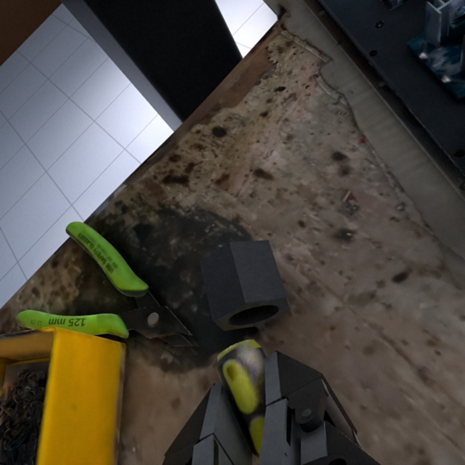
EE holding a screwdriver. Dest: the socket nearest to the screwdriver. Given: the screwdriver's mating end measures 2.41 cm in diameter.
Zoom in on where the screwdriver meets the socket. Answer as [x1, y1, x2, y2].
[120, 240, 320, 440]
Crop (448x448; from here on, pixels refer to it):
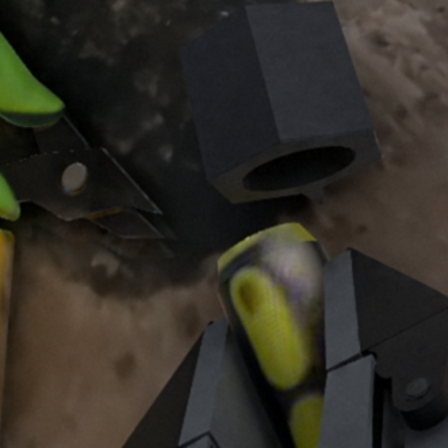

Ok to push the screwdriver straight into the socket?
Not yet. Tilt the screwdriver's rear end 10° left, pivoting on its leading end. Shift the screwdriver 12.2 mm right and 7.2 mm to the near side. Then push it straight in.

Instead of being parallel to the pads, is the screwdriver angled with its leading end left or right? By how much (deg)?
1° left

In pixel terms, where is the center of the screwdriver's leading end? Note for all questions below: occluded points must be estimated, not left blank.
[256, 238]

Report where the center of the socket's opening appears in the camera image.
[298, 169]

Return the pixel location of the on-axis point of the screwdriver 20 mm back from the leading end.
[296, 330]

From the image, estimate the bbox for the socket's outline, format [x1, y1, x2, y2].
[241, 146, 356, 191]

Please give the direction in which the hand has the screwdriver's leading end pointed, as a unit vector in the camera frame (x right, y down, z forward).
[-0.40, -0.78, 0.48]

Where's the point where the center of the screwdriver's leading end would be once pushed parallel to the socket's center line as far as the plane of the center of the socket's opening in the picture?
[246, 193]
